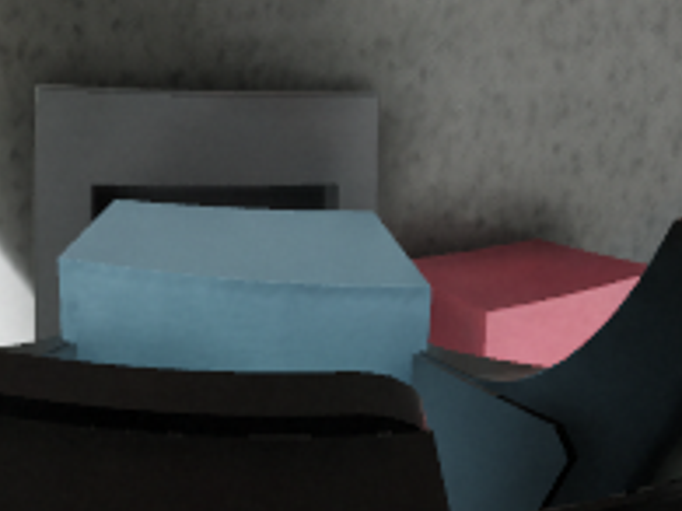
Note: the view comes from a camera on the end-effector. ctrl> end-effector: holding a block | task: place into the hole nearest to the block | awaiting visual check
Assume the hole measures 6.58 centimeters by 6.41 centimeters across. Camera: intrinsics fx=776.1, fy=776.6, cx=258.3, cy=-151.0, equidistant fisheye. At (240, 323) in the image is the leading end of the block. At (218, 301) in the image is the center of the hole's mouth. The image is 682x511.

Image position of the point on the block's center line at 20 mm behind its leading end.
(239, 352)
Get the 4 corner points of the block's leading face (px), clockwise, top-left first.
(115, 199), (374, 208), (361, 429), (112, 419)
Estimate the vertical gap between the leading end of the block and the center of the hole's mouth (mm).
19.3
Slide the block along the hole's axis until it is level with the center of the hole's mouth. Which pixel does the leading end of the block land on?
(220, 300)
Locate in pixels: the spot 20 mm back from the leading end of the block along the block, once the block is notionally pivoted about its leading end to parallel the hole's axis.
(265, 351)
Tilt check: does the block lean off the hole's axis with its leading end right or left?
right
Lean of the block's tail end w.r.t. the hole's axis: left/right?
left
